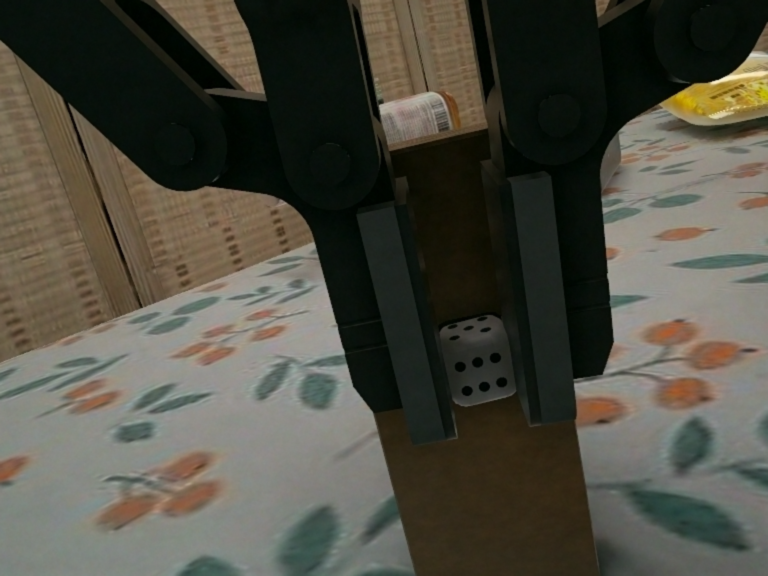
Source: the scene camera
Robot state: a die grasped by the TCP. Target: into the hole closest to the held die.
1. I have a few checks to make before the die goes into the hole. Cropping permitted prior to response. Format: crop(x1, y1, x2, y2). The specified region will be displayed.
crop(380, 200, 620, 440)
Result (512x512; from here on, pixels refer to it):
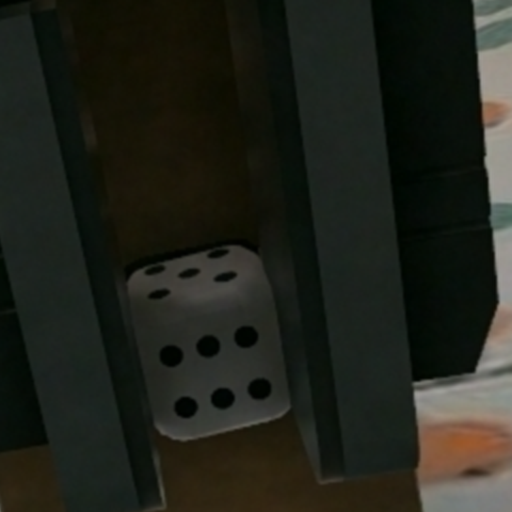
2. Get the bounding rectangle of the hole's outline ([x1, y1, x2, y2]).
[109, 232, 288, 401]
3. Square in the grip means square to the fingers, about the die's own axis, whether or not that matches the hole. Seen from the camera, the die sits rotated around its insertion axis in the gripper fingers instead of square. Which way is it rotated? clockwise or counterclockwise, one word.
counterclockwise
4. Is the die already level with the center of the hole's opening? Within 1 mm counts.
no
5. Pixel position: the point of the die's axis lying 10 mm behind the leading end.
(212, 360)
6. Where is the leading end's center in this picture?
(200, 312)
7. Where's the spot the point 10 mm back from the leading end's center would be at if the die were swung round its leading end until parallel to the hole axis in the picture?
(215, 359)
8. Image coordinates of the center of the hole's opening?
(199, 318)
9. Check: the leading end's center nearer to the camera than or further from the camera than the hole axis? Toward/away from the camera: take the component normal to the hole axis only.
nearer
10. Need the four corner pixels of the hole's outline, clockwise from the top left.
(109, 264), (262, 232), (288, 372), (140, 401)
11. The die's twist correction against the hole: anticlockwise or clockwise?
The twist correction is clockwise.
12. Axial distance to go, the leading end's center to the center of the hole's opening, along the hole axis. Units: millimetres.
10.0 mm
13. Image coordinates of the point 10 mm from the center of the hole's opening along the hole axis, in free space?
(213, 362)
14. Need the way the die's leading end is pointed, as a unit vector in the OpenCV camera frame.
[0.04, -0.30, 0.95]
